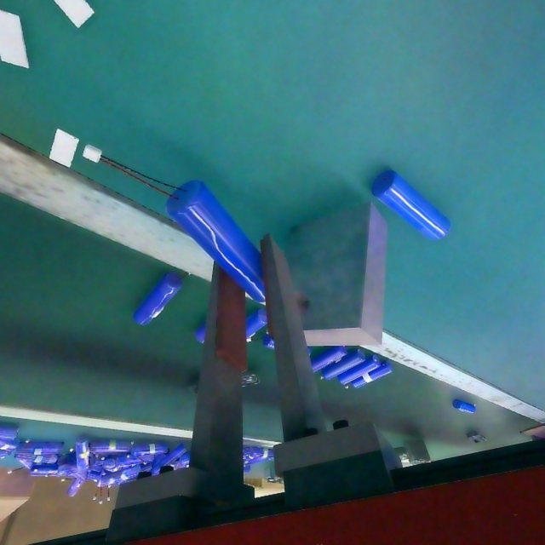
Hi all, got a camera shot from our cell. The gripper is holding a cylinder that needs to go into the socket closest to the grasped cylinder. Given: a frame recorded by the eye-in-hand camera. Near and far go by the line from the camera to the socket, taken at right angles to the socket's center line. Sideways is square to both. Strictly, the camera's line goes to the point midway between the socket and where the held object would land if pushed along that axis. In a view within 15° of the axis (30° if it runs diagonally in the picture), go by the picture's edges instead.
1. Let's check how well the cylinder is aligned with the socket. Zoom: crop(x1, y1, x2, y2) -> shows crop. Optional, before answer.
crop(110, 180, 320, 390)
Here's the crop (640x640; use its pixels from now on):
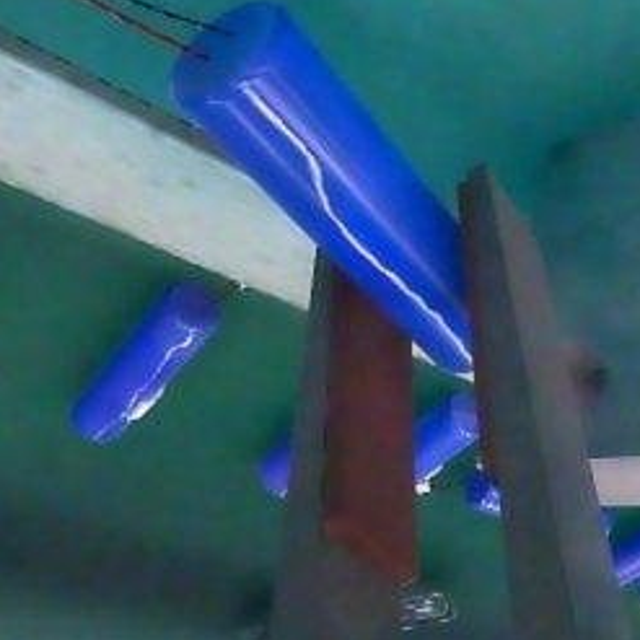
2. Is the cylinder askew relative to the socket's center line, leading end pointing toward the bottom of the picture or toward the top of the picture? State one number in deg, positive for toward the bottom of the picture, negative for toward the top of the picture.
+9.6
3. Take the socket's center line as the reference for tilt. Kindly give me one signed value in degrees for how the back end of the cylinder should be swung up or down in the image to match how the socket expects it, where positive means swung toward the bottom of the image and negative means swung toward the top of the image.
+9.6°
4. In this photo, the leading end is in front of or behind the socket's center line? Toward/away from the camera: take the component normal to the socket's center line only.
In front
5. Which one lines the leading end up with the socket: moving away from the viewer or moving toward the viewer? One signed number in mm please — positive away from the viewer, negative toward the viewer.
+2.5
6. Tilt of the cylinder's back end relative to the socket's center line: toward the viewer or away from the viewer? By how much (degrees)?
7.3 deg toward
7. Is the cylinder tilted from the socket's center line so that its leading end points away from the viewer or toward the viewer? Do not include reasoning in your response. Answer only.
Away
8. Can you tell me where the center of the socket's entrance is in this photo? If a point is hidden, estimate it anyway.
(562, 384)
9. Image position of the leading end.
(476, 330)
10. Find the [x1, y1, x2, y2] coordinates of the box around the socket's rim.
[520, 338, 605, 433]
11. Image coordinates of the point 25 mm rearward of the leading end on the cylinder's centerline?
(400, 245)
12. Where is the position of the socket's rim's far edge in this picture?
(532, 364)
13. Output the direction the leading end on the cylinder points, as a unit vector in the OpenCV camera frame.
[0.46, 0.56, 0.69]
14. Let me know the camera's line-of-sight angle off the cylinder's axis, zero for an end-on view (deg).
45.0
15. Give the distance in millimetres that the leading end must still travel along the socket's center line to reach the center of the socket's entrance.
26.7 mm
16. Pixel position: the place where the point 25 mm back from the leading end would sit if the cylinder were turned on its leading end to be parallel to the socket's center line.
(373, 260)
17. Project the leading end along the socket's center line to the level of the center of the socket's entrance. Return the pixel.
(567, 393)
